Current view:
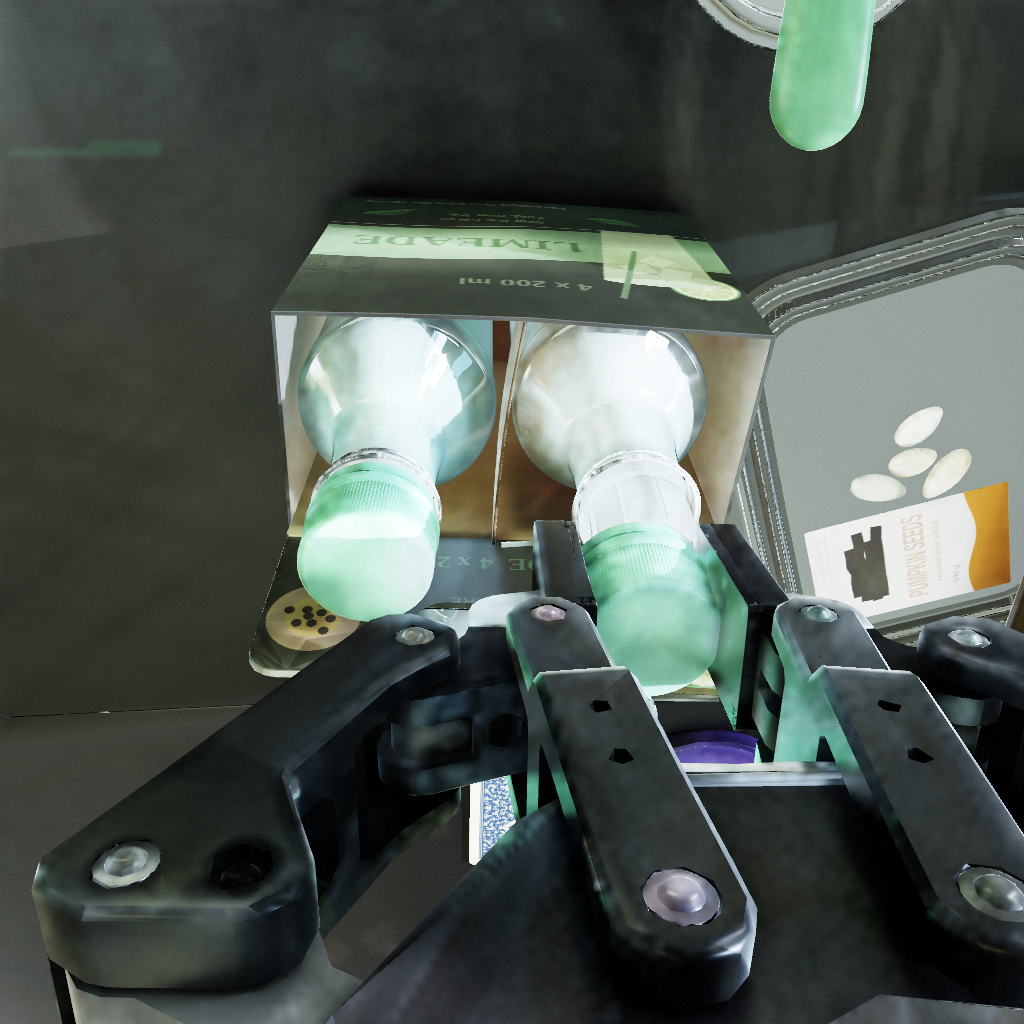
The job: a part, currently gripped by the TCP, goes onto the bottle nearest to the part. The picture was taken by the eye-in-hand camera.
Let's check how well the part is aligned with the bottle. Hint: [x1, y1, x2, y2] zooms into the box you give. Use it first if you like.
[510, 480, 740, 710]
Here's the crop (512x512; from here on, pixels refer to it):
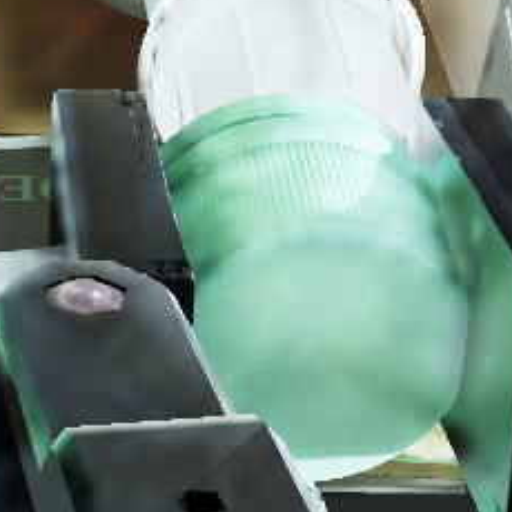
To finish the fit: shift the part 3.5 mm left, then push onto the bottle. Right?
Not yet. That move goes the wrong way. Move the part 3.5 mm right. Then push it straight on.
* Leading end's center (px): (275,219)
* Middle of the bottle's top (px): (310,184)
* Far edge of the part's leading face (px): (304,334)
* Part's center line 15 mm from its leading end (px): (304,330)
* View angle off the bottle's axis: 37°
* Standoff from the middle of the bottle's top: 3.2 mm
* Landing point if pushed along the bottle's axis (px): (270,196)
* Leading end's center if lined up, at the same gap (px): (316,206)
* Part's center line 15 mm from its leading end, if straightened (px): (302,336)
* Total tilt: 2°
